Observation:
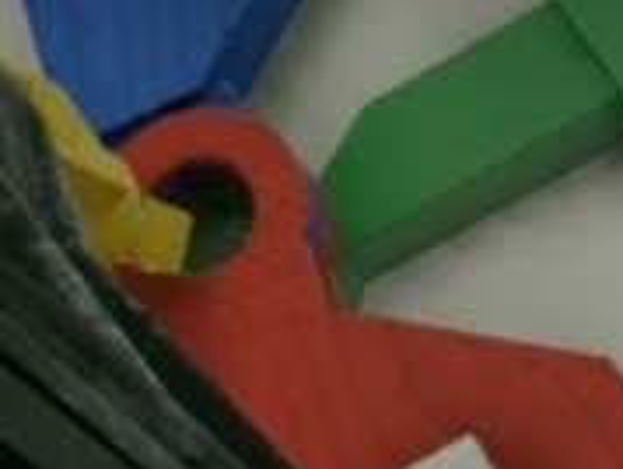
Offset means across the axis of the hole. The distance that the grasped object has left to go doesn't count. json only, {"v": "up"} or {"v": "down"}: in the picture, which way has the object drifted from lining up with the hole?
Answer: {"v": "down"}

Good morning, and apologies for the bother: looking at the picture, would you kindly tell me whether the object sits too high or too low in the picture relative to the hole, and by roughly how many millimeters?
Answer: Too low, by 7 mm

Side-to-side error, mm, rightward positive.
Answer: -4 mm

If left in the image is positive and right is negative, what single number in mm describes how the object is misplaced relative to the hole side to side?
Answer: +4 mm

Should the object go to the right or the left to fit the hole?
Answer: It should go to the right.

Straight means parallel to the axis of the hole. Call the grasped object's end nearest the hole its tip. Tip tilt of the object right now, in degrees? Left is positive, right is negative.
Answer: -6°

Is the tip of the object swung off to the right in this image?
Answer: Yes.

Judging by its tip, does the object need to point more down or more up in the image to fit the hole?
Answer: down

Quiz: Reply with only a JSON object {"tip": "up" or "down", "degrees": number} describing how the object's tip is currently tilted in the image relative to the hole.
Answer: {"tip": "up", "degrees": 6}

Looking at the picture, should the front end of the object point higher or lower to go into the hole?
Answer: lower
